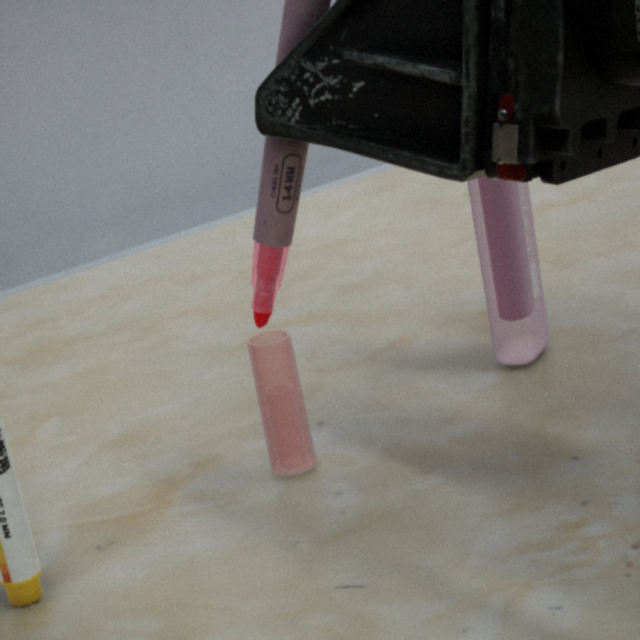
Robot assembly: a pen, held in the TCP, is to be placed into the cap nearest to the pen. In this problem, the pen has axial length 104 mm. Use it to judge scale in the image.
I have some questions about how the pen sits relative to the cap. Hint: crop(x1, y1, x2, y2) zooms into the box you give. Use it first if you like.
crop(160, 240, 310, 390)
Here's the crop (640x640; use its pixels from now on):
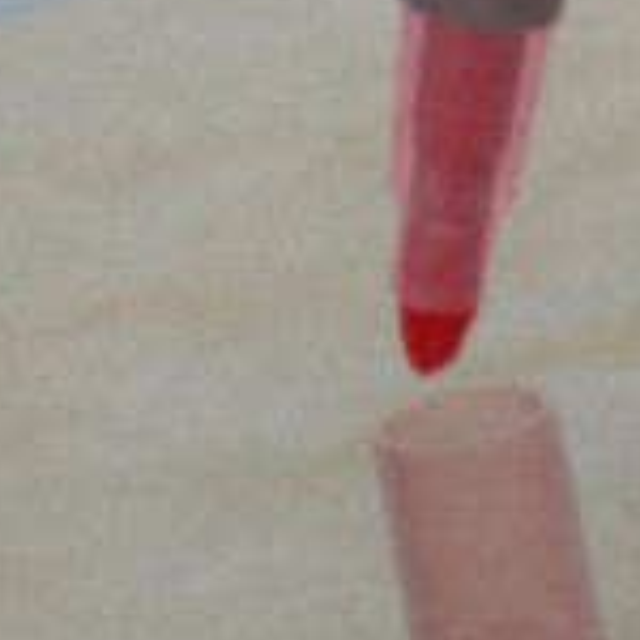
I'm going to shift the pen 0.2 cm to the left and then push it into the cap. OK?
Not yet. That move goes the wrong way. Swing the pen's top 18° to the left and 4° away from the viewer, pivoting on its bottom. Shift the pen 0.2 cm to the right. Then slide it straight in.
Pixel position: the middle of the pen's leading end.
(425, 374)
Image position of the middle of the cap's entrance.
(462, 416)
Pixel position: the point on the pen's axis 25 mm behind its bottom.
(477, 22)
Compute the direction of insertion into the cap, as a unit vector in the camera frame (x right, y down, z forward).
[0.18, 0.93, 0.31]
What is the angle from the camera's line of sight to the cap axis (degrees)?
71°
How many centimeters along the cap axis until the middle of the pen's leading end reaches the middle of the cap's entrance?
0.4 cm
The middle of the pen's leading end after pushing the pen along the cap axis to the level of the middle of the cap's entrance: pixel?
(435, 425)
